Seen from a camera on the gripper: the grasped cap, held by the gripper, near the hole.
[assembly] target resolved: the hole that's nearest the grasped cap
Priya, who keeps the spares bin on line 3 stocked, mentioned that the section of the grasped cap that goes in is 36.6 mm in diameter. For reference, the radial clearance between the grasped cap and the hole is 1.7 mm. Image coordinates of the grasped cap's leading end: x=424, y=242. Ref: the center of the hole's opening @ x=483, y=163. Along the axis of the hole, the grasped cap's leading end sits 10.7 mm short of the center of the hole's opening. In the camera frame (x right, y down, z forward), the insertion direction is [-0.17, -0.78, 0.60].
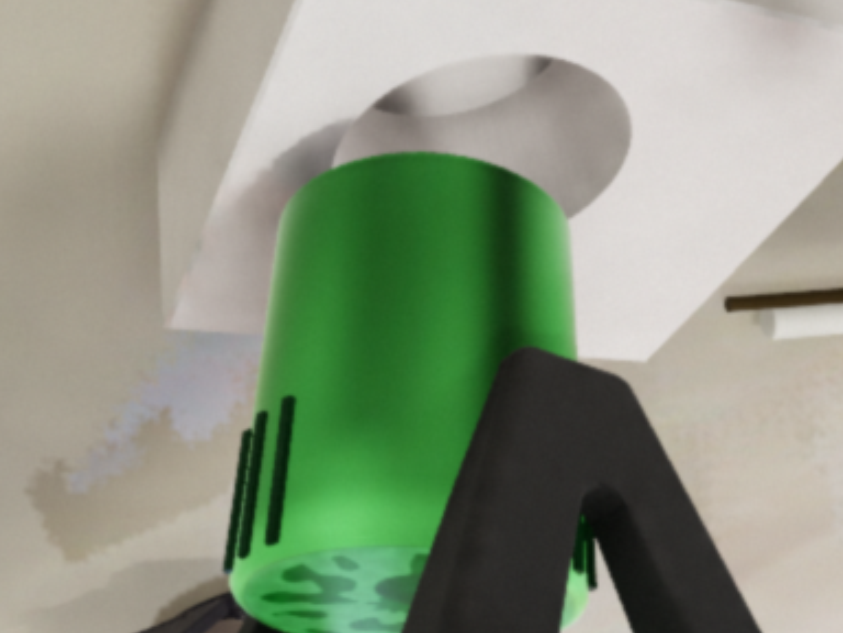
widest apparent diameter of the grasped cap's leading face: 292 px
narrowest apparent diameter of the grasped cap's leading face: 168 px
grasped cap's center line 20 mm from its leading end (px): x=418, y=385
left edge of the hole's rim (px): x=335, y=198
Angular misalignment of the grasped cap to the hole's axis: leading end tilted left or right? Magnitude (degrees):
12° right
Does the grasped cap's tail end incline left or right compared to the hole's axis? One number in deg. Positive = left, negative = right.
12
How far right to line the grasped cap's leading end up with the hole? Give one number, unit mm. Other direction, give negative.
9.5
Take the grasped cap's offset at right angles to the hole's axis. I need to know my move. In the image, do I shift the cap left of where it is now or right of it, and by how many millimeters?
Right of it, 9.5 mm
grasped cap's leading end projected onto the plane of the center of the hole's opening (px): x=411, y=176
